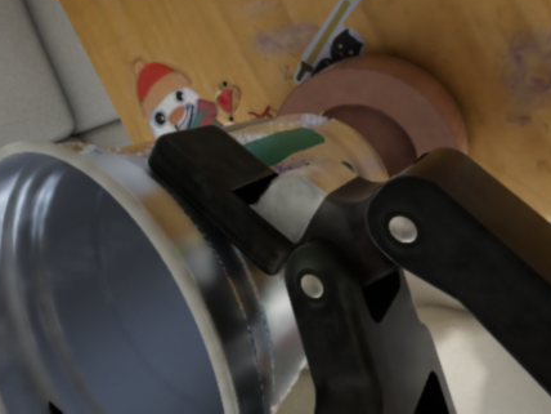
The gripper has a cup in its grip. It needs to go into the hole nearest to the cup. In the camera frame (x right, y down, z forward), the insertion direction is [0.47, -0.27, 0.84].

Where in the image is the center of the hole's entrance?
(356, 161)
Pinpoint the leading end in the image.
(319, 189)
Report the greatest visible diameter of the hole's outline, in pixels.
123 px
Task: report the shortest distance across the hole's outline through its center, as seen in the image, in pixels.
105 px
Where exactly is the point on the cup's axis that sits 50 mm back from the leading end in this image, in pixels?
(253, 232)
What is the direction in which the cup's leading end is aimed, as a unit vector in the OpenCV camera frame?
[0.57, -0.15, 0.81]
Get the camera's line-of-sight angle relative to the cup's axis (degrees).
33.0°
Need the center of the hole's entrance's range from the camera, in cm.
29.0 cm
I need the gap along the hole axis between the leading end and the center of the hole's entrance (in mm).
83.0 mm
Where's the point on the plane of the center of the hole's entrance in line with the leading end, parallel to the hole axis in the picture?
(370, 129)
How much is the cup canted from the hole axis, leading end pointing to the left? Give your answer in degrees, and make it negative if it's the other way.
-6.5
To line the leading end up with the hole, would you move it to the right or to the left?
Left
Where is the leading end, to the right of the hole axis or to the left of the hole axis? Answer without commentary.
Right
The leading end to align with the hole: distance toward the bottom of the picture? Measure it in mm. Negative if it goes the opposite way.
22.0
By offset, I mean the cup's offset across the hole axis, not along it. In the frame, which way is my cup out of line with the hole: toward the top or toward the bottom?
top
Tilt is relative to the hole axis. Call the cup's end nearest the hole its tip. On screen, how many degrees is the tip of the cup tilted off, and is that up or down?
5.9°, down
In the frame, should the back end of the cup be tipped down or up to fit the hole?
down
